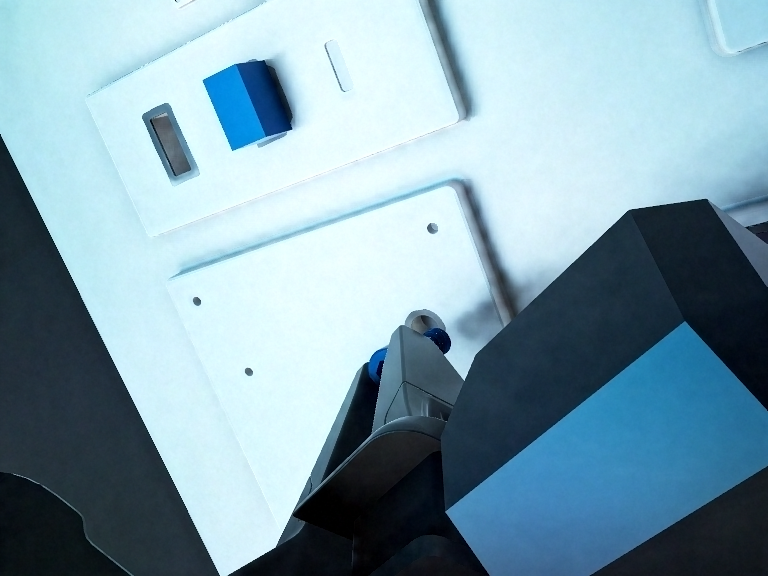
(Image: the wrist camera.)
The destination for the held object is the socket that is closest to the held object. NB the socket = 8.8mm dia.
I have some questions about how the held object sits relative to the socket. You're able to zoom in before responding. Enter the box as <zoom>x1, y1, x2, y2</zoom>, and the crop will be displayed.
<zoom>380, 290, 490, 400</zoom>
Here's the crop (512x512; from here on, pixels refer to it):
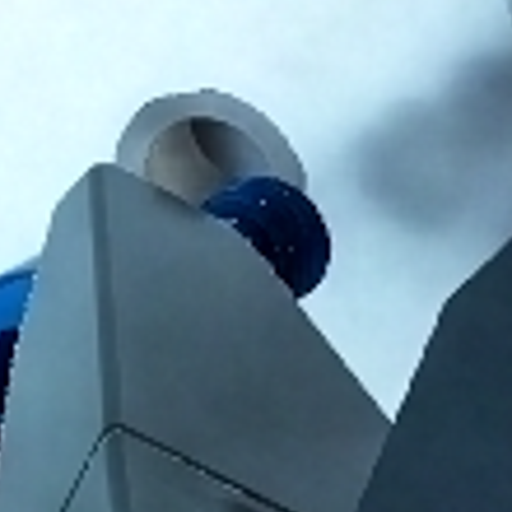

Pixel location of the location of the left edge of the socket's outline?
(144, 169)

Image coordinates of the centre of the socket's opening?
(208, 179)

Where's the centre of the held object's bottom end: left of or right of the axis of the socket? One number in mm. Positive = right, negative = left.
7

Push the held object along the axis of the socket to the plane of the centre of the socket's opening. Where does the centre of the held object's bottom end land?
(316, 171)

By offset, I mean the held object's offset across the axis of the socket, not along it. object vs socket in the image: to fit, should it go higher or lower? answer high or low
low

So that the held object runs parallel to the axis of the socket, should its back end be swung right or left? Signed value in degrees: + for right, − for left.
11.7

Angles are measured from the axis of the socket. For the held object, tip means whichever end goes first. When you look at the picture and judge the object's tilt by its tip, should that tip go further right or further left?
The tip should go further left.

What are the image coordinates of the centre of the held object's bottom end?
(272, 238)

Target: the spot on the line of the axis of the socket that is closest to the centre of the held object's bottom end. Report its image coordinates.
(159, 245)

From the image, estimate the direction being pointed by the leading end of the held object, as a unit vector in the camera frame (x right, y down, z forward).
[0.52, -0.21, 0.83]
